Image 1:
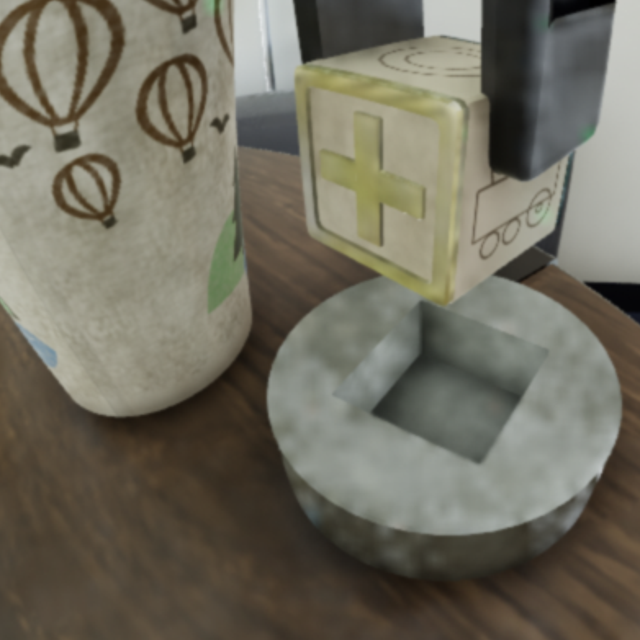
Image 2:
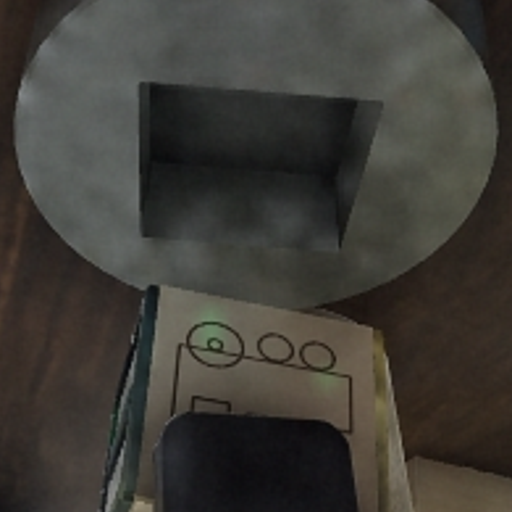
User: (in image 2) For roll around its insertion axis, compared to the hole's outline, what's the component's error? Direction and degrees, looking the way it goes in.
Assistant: Clockwise 10°

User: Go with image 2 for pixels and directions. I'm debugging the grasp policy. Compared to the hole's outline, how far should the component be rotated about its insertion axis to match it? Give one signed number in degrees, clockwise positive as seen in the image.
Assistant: -10°

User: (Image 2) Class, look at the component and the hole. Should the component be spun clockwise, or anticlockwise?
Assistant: anticlockwise

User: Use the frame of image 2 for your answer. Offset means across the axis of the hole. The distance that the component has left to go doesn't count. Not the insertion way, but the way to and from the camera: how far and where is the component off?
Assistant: 3.4 mm too far from the camera
